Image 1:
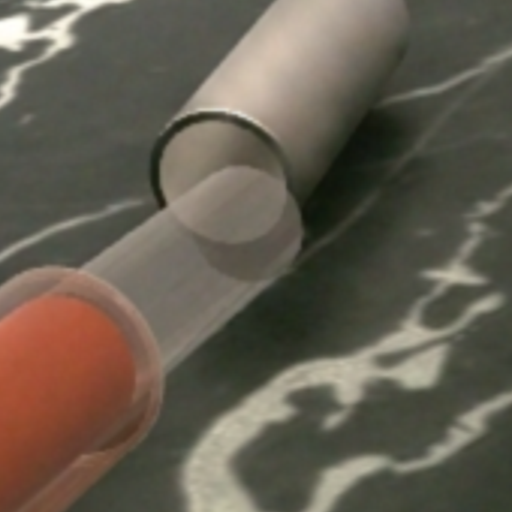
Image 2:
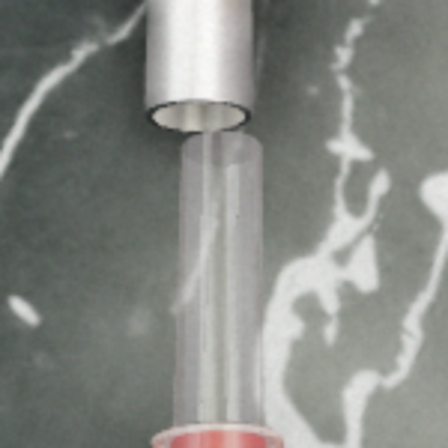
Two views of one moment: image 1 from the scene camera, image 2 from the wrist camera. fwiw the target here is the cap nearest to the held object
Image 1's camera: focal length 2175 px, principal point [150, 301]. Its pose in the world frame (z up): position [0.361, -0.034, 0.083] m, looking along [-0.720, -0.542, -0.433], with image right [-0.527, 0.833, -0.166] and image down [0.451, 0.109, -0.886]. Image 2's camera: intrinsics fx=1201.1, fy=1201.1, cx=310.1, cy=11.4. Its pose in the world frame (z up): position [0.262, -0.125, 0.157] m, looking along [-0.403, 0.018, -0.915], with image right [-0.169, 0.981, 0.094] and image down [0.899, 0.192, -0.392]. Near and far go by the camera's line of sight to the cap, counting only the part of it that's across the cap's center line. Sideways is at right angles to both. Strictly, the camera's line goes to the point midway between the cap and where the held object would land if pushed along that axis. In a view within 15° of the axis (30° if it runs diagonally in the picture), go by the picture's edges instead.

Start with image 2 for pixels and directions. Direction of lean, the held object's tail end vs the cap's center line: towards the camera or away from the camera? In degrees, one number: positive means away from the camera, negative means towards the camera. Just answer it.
-10

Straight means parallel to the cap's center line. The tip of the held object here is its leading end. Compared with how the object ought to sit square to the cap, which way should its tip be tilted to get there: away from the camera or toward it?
Toward it

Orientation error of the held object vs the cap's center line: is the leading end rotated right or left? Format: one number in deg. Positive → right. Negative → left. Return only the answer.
1

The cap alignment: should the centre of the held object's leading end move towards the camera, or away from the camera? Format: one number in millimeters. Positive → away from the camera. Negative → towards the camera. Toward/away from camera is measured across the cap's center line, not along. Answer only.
-2.4

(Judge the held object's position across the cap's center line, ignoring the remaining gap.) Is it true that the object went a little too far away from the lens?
Yes

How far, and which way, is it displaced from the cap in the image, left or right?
3.0 mm right

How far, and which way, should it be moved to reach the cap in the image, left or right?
3.0 mm left
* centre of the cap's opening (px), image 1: [222, 182]
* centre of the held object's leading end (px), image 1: [245, 224]
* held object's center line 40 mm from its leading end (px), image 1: [48, 382]
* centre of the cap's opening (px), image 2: [199, 117]
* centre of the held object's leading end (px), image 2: [221, 148]
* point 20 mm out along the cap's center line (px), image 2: [197, 272]
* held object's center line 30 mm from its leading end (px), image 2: [219, 380]
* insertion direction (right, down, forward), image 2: [-0.03, -0.92, 0.39]
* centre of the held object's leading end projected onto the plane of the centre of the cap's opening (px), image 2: [221, 122]
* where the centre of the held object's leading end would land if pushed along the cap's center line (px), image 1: [258, 207]

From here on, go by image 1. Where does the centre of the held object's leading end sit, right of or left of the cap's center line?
right

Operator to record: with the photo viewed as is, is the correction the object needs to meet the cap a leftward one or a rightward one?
Leftward
